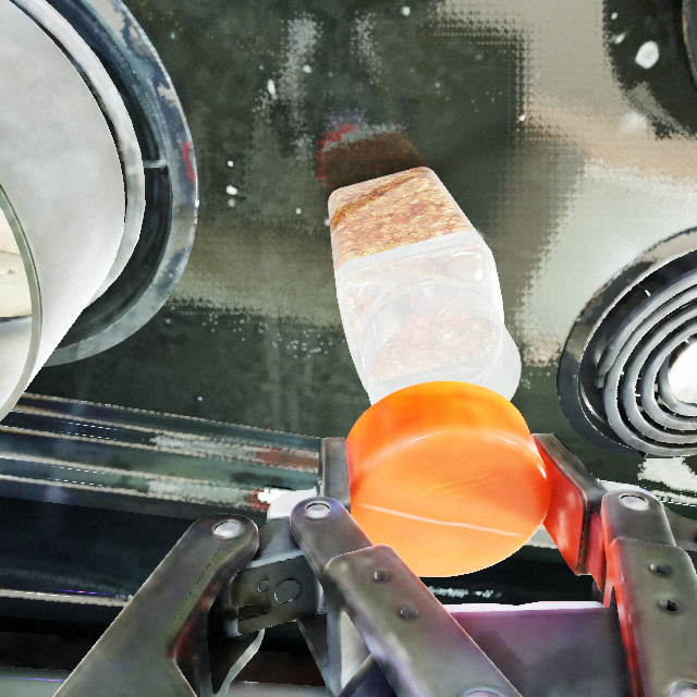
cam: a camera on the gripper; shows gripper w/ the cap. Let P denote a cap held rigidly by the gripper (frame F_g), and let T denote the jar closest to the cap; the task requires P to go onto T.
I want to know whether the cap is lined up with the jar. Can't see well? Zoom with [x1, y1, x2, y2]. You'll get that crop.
[270, 220, 650, 600]
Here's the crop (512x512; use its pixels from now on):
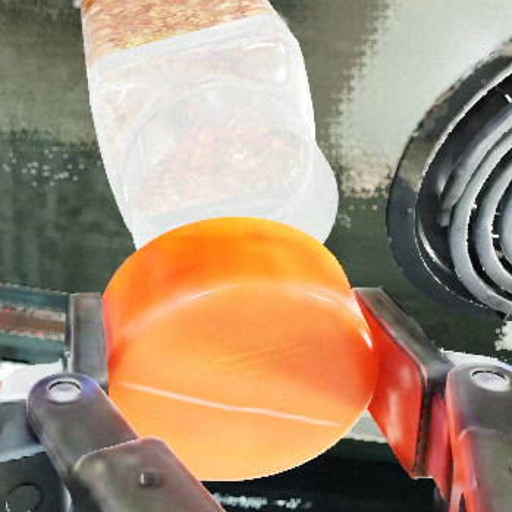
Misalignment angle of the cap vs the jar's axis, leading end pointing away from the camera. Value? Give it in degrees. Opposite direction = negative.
1
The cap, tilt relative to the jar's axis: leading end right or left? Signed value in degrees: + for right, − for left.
1
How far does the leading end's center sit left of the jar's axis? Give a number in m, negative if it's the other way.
0.0098
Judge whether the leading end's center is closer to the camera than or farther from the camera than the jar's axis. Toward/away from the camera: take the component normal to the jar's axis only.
Farther
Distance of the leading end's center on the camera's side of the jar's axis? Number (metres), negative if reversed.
-0.0075
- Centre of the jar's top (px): [235, 217]
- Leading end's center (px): [222, 318]
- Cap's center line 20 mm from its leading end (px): [239, 387]
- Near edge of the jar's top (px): [209, 130]
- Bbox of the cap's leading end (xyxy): [97, 214, 348, 405]
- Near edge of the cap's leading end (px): [189, 220]
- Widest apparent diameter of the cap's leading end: 253 px
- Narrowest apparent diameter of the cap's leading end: 188 px
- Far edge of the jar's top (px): [257, 291]
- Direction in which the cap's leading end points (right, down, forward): [-0.04, -0.52, 0.85]
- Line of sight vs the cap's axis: 43°
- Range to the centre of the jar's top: 18.4 cm
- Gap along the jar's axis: 0.0238 m
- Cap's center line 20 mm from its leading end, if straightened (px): [241, 388]
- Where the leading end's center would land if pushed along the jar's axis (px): [203, 251]
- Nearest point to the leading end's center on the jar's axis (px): [258, 281]
